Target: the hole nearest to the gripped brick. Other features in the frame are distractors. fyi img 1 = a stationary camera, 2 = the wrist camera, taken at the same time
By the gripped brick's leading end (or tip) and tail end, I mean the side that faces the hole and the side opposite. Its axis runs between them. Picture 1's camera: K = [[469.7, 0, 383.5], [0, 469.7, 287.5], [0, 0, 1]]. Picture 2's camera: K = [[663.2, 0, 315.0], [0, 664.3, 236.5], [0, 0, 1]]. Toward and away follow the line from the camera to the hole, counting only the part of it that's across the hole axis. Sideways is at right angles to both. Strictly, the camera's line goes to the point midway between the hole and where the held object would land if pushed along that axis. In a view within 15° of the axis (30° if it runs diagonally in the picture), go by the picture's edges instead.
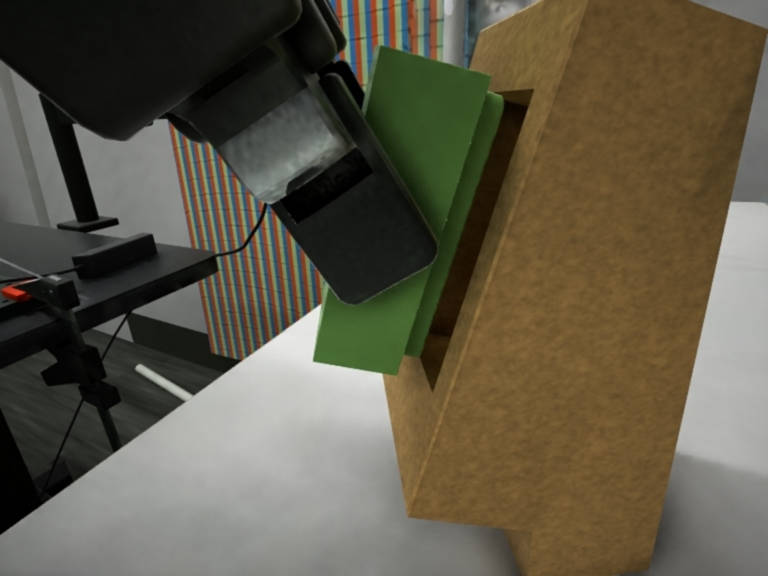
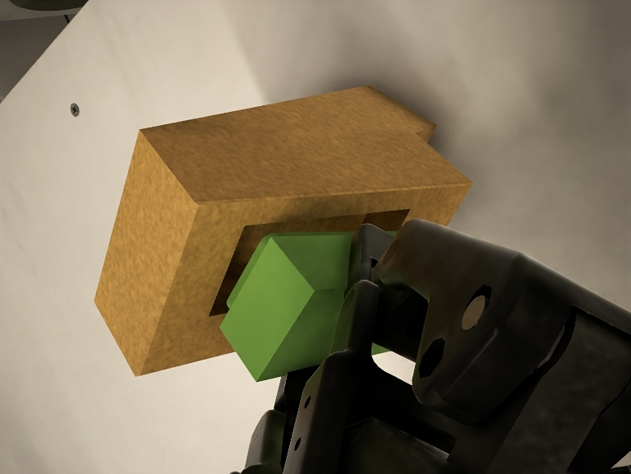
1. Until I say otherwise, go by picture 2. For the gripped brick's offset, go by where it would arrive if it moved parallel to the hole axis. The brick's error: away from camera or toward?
Toward the camera.

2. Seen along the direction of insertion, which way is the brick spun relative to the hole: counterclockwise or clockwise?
It's spun clockwise.

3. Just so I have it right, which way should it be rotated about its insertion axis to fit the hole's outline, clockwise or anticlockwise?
Anticlockwise

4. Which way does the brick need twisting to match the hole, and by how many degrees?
Counterclockwise, 7°

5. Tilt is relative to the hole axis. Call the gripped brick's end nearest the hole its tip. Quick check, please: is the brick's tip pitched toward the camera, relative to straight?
Yes
